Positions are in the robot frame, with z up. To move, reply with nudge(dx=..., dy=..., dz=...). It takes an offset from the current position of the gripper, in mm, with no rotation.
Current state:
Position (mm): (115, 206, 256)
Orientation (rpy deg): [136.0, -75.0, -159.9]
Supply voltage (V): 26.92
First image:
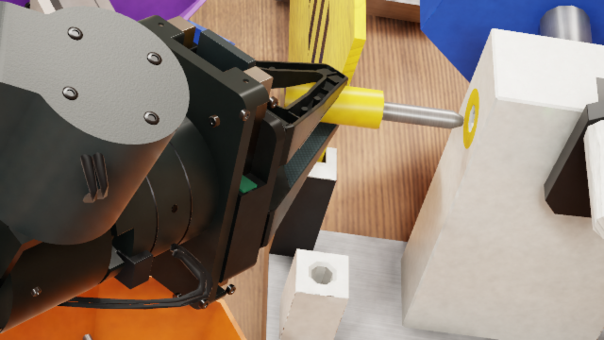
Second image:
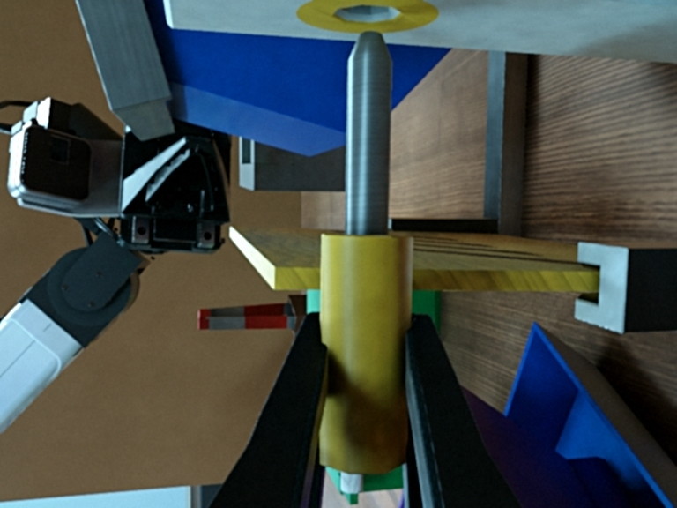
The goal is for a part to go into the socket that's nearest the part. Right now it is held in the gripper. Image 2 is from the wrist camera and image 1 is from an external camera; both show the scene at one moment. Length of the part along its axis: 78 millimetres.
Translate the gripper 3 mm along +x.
nudge(dx=3, dy=0, dz=0)
